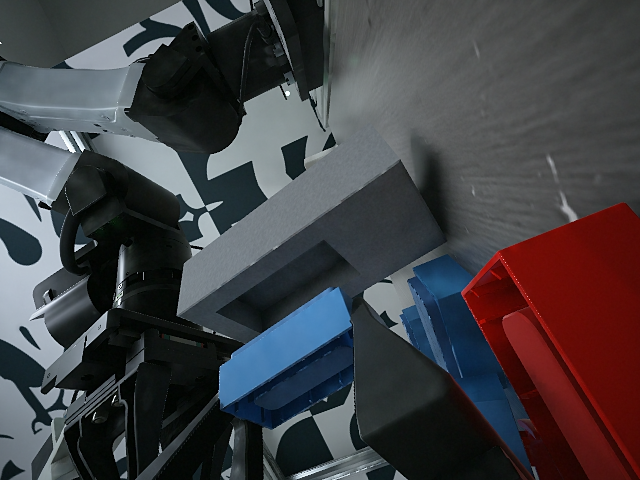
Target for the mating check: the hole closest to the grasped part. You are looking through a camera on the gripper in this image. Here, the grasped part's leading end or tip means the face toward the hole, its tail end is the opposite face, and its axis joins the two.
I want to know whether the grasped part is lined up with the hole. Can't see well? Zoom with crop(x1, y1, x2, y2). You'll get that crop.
crop(130, 140, 430, 440)
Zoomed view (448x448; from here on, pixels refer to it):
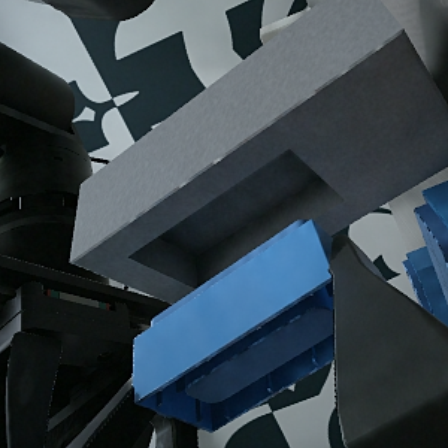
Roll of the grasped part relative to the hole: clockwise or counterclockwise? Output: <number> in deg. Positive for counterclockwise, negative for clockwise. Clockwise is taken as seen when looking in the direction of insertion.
-1
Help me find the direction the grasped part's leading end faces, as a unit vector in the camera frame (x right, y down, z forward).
[-0.22, -0.57, 0.79]
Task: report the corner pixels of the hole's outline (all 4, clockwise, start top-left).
(127,257), (289,148), (345,200), (198,290)
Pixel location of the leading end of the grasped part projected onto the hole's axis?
(247,282)
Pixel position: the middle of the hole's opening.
(237,228)
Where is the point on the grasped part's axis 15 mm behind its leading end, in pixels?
(258,332)
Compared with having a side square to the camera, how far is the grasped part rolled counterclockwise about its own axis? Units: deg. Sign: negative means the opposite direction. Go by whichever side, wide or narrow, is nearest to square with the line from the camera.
+31
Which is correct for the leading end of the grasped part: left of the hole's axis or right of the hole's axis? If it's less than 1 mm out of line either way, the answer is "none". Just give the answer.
none
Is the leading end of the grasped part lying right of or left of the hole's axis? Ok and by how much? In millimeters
0.4 mm right
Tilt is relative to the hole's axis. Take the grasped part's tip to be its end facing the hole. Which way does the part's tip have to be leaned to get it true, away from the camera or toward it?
Toward
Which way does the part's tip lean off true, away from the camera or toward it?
Away
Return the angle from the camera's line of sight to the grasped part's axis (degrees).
53
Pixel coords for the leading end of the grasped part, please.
(249,289)
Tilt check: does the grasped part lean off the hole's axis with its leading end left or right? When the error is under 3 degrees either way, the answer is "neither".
neither
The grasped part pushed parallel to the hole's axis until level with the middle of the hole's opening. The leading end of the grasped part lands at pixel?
(240,235)
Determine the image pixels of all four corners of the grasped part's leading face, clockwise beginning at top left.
(146,321), (303,214), (350,257), (205,350)
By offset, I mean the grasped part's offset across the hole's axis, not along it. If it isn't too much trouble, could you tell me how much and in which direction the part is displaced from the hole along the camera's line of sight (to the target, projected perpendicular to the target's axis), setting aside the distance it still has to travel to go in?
4.0 mm away from the camera
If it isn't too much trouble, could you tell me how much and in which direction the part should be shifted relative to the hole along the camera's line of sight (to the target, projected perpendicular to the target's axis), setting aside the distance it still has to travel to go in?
4.0 mm toward the camera
